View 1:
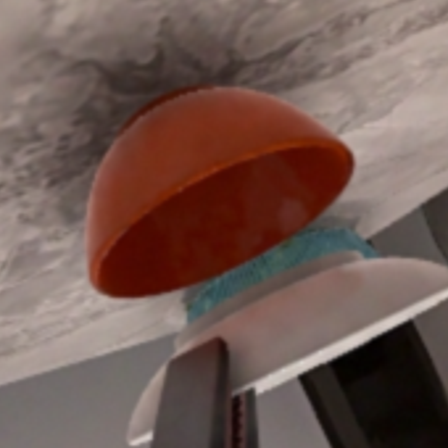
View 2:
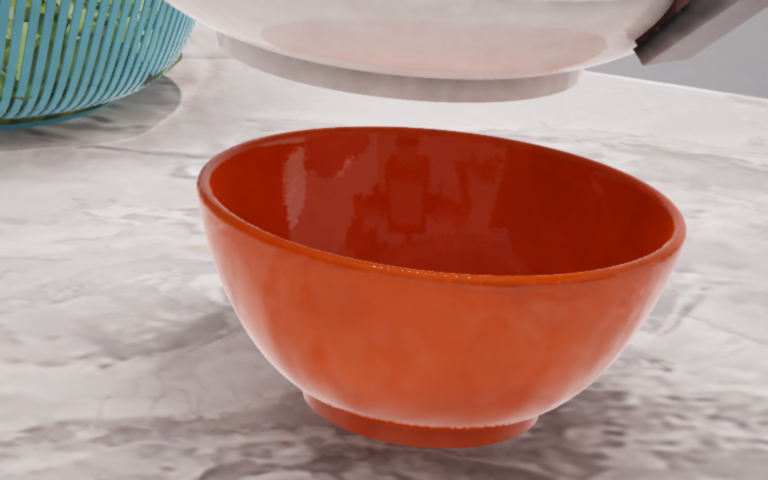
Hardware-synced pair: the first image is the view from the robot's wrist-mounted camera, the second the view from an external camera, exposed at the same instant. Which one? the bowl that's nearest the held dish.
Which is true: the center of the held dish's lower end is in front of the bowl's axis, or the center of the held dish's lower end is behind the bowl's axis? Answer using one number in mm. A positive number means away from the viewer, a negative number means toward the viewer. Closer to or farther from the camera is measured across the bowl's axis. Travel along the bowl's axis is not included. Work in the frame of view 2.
17

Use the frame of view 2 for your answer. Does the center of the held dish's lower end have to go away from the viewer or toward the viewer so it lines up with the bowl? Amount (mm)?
toward, 17 mm

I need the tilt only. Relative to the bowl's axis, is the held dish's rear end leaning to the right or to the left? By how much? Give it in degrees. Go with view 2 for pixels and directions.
0°

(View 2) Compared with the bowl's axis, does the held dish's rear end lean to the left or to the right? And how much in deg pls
0°
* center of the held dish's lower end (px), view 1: (269, 301)
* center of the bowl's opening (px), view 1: (228, 231)
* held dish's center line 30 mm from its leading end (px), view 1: (299, 365)
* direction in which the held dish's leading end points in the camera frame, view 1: [-0.41, -0.89, 0.19]
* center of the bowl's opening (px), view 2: (442, 194)
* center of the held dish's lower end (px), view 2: (400, 53)
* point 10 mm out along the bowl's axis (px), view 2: (446, 153)
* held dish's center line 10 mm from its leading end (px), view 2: (404, 12)
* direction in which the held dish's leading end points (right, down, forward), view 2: [-0.10, 0.94, 0.32]
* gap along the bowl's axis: 29 mm
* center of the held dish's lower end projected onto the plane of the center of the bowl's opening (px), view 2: (389, 168)
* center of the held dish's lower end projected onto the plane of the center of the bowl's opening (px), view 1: (239, 243)

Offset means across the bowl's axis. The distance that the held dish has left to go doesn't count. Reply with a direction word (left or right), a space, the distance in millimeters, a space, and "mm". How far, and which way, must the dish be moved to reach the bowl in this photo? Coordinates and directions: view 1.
left 2 mm
